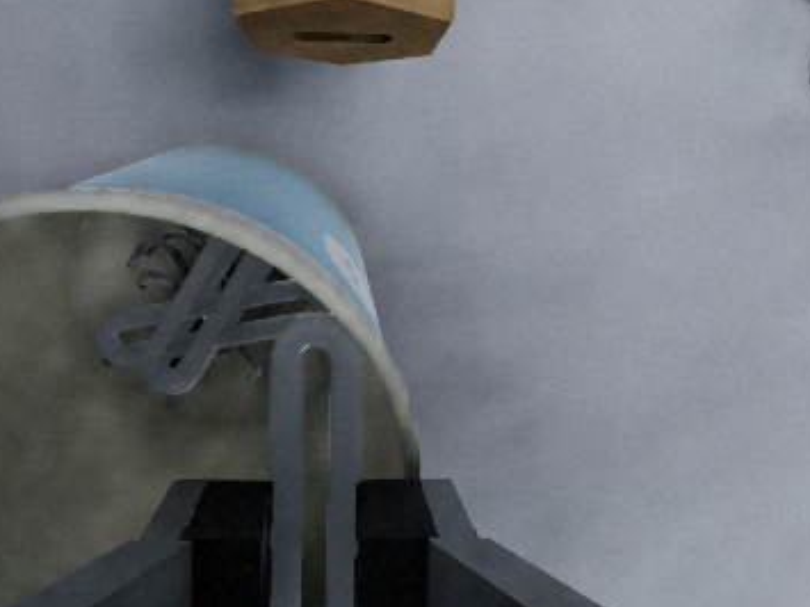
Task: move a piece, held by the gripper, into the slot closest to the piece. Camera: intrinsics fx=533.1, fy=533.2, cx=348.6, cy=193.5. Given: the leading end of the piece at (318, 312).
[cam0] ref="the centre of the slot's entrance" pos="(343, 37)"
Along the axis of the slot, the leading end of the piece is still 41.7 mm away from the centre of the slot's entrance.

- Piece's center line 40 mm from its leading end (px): (313, 579)
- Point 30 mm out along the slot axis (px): (338, 236)
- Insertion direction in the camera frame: [0.02, -1.00, 0.01]
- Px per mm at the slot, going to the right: 6.6
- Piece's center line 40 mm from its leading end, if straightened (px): (312, 577)
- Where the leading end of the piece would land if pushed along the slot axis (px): (325, 38)
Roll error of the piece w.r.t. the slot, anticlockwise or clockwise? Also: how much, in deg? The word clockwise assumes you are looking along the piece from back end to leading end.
Anticlockwise, 10°
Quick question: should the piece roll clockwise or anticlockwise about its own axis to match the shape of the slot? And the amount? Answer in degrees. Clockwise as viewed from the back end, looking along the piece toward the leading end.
Clockwise, 10°
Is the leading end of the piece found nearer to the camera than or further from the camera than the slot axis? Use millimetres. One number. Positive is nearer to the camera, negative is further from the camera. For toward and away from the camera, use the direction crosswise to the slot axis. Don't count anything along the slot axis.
-0.6
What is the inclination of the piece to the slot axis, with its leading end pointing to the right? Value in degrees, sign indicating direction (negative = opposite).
0
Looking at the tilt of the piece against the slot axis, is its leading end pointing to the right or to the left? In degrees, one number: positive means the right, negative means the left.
0
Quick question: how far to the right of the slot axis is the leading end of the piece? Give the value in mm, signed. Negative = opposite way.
-2.6
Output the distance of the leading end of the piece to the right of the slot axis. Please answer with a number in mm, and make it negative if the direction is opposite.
-2.6
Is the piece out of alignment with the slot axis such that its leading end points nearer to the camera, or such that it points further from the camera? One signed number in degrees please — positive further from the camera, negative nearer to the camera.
1
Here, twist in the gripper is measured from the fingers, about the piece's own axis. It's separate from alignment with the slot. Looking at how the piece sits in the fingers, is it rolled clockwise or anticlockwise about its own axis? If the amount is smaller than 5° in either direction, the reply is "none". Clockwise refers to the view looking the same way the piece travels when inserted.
Anticlockwise
